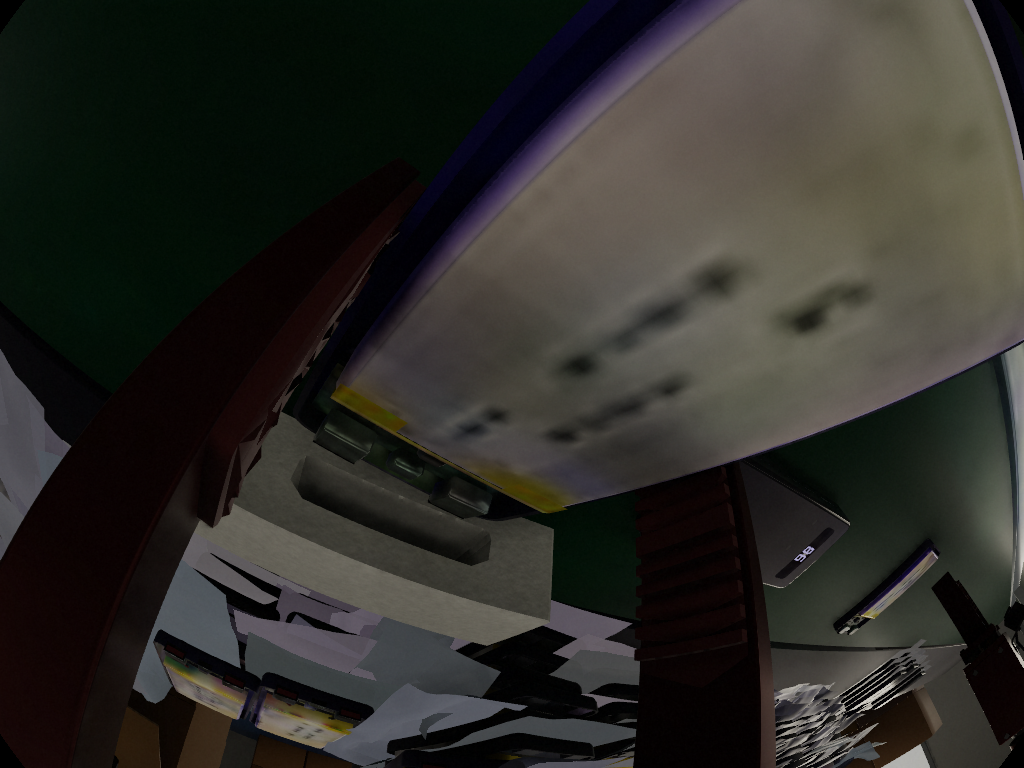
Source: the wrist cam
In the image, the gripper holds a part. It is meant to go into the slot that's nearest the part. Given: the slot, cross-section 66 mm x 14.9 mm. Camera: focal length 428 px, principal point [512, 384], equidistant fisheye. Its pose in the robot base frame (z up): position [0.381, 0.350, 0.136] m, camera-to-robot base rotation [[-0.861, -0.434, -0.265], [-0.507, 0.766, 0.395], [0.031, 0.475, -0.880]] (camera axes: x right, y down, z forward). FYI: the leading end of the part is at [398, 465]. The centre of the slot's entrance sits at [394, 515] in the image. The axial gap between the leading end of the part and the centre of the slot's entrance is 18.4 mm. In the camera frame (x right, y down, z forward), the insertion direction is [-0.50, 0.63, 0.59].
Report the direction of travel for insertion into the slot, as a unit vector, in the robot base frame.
[0.00, 0.97, -0.24]
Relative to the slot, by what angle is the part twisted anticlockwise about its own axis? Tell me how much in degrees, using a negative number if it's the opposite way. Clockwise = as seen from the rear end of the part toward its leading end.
0
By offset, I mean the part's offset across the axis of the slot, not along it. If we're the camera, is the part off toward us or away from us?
away from us
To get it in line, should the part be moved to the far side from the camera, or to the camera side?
To the camera side, 3.1 mm.
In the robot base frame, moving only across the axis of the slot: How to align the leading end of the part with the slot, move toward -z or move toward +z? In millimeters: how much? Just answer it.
+z, 4.5 mm
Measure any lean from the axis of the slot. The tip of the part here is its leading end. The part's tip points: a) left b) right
a
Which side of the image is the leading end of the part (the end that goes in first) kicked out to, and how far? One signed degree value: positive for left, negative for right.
13°
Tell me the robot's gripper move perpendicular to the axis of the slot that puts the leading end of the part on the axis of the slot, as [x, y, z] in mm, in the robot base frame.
[-6.0, 1.1, 4.5]
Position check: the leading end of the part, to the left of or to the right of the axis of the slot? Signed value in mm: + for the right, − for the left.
-6.9
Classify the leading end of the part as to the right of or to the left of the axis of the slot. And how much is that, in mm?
left, 6.9 mm
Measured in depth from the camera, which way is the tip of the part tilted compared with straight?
Away from the camera
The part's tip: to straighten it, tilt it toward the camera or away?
Toward, by 13°.
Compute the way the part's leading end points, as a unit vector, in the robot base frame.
[0.17, 0.86, -0.48]
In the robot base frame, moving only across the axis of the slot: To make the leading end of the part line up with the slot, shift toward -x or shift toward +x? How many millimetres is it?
-x, 6.0 mm
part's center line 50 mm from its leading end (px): [504, 409]
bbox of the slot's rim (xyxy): [291, 458, 490, 565]
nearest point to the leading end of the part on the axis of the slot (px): [414, 487]
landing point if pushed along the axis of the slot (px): [380, 495]
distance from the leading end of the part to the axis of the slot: 7.6 mm
